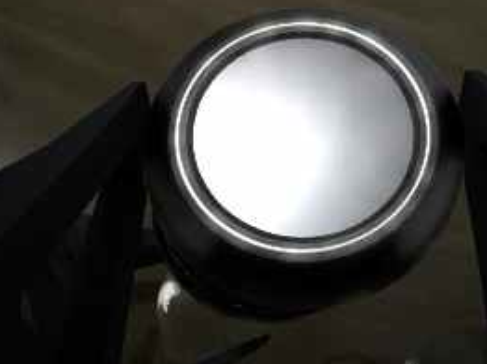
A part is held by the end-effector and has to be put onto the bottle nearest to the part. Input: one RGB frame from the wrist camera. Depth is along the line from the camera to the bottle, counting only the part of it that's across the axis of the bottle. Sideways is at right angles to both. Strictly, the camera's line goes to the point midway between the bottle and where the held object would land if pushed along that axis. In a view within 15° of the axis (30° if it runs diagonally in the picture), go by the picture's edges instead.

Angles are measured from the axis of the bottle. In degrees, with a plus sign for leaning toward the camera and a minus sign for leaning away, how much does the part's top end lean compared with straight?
+10°
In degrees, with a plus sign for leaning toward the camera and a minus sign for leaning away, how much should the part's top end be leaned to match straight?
-10°
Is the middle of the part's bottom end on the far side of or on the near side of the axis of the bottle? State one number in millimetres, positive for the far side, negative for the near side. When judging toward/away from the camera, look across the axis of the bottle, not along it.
0
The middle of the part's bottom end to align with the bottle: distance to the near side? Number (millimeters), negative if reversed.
0
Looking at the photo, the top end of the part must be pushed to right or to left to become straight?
right
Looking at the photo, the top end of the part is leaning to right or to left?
left
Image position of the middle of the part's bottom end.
(303, 153)
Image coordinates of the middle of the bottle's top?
(272, 203)
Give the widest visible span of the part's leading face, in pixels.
314 px
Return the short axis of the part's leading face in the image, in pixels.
285 px
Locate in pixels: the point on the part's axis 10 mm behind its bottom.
(303, 134)
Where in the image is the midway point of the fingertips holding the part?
(303, 103)
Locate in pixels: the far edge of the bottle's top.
(321, 115)
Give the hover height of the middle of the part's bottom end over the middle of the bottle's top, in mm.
31 mm
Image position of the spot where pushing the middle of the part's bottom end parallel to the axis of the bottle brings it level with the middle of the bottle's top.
(275, 203)
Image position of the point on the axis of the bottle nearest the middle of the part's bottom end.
(300, 153)
